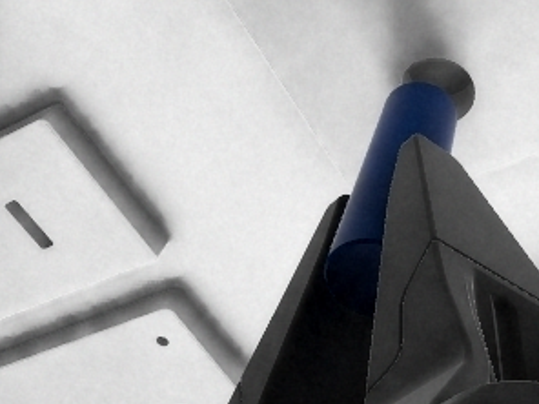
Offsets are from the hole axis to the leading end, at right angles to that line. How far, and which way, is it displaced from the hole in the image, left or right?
2.6 mm left
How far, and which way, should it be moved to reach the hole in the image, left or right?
2.6 mm right
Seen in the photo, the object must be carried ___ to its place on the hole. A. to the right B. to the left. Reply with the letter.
A
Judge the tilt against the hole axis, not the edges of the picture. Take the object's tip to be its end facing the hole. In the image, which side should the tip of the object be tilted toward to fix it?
Left
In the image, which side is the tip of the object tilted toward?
Right
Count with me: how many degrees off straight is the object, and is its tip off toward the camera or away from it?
1.6 degrees, toward the camera.
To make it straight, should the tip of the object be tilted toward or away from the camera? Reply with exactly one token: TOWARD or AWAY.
AWAY
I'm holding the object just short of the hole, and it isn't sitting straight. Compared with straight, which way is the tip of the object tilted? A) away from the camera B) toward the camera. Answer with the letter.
B
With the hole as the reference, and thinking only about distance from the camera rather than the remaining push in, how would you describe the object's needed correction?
Closer to the camera
